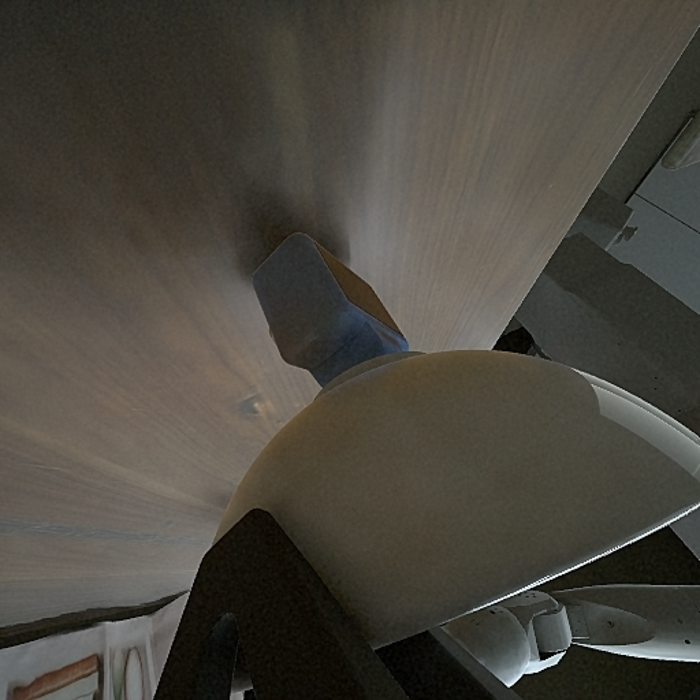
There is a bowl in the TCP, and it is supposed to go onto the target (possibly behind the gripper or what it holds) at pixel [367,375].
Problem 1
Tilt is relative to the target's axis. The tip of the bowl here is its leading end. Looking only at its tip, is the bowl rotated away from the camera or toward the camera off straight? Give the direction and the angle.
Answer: Away from the camera, 4.3°
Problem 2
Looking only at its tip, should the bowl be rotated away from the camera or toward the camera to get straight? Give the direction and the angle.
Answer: Toward the camera, 4.3°
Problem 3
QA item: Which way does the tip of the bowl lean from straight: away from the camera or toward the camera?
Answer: The tip leans 4.3° away from the camera.
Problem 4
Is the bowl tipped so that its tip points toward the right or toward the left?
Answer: Its tip points toward the right.
